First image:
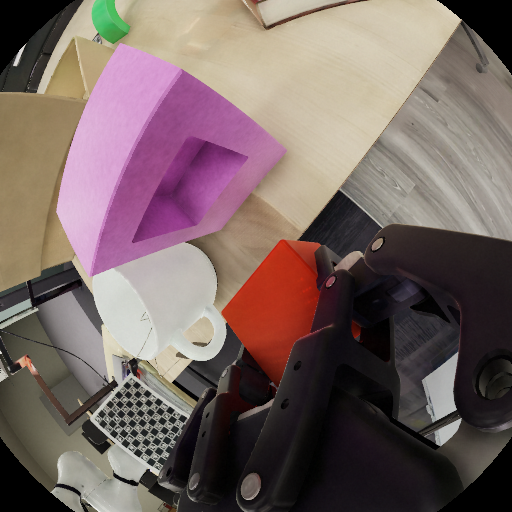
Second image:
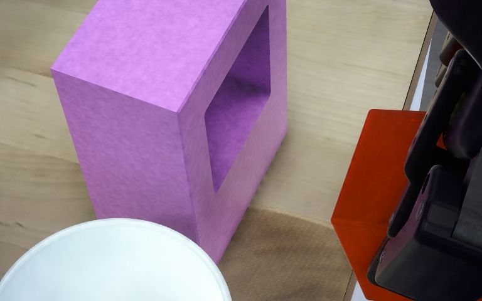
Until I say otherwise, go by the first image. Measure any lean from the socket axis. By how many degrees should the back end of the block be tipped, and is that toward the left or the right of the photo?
3°, toward the right.
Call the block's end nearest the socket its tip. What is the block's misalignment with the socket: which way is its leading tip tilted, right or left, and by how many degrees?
Right, 3 degrees
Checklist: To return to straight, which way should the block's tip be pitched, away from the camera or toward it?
The tip should be pitched 20° toward the camera.
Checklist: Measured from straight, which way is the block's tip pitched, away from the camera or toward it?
The tip is pitched 20° away from the camera.
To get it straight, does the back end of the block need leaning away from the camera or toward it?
Away from the camera
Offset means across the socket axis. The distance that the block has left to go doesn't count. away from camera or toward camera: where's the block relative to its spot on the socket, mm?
away from camera, 25.1 mm
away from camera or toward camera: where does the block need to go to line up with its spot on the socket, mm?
toward camera, 25.1 mm
